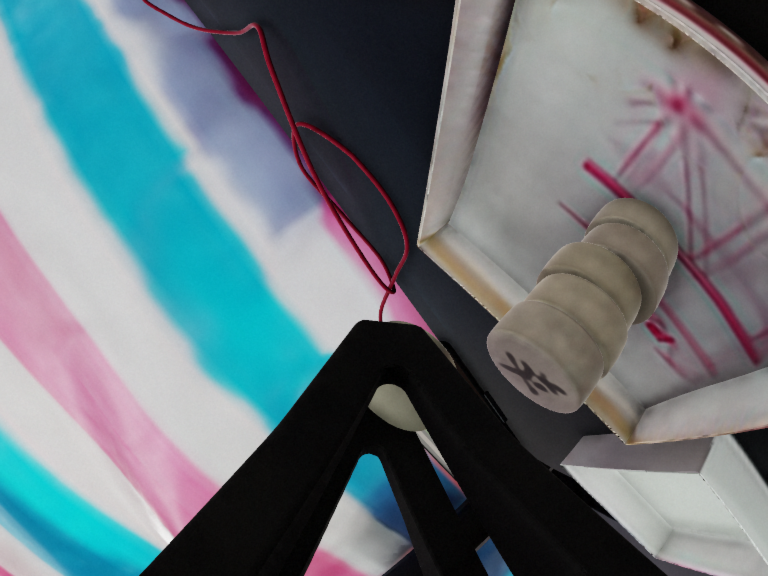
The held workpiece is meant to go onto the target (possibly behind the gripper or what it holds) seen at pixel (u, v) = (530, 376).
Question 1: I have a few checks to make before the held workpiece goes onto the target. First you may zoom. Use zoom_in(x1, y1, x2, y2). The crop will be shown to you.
zoom_in(330, 170, 650, 490)
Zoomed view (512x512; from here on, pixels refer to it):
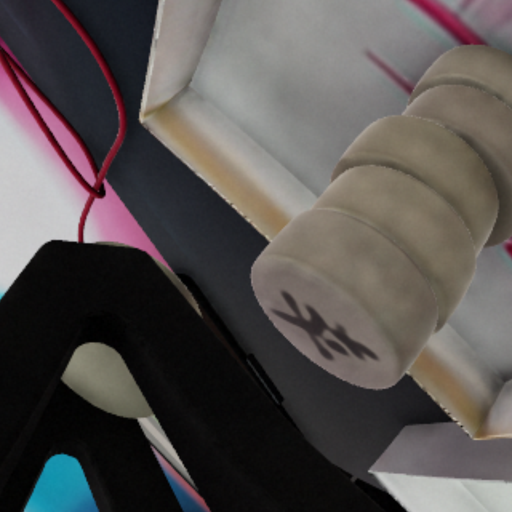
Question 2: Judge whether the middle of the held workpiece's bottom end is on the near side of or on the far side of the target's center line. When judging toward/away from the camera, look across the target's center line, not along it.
far side
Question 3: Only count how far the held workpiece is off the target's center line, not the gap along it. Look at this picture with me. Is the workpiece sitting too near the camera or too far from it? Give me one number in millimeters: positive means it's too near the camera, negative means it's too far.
-14.0 mm
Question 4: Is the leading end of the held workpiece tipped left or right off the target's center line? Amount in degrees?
left, 4°
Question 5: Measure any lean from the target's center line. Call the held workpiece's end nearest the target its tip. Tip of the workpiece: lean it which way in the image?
Right
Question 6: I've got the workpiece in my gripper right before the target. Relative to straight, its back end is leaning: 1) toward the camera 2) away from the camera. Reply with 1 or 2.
1
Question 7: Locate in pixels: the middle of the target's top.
[320, 329]
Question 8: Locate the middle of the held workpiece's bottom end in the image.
[134, 312]
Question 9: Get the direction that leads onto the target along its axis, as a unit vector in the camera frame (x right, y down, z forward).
[0.72, -0.64, 0.28]
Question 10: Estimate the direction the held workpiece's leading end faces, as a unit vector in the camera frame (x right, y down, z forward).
[0.60, -0.42, 0.68]
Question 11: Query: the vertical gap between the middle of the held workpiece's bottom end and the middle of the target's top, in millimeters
13.2 mm
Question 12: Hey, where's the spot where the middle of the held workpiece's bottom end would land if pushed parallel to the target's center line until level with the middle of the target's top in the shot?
[191, 255]
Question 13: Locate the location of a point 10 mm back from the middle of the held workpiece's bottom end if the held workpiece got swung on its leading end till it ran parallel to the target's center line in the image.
[87, 357]
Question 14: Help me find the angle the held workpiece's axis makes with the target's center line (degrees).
27°
